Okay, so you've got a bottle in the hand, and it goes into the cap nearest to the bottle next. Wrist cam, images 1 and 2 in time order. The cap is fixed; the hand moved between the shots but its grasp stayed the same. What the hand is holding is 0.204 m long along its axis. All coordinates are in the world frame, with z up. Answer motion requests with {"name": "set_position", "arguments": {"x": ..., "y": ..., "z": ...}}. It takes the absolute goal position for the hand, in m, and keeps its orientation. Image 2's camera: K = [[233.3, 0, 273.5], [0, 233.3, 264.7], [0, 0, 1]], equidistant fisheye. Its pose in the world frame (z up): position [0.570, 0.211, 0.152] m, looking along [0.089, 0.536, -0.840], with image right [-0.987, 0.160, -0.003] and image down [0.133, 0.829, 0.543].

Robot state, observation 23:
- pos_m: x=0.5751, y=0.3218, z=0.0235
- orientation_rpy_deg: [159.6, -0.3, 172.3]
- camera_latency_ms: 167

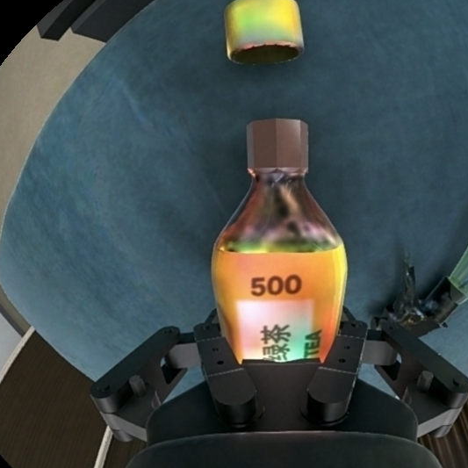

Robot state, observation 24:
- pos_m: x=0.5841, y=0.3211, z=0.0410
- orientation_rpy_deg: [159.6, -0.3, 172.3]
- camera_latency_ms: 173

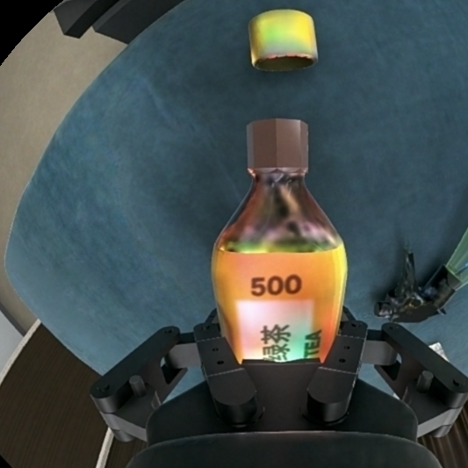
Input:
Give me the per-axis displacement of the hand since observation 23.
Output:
x=0.0090, y=-0.0007, z=0.0175
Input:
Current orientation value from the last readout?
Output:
[159.6, -0.3, 172.3]
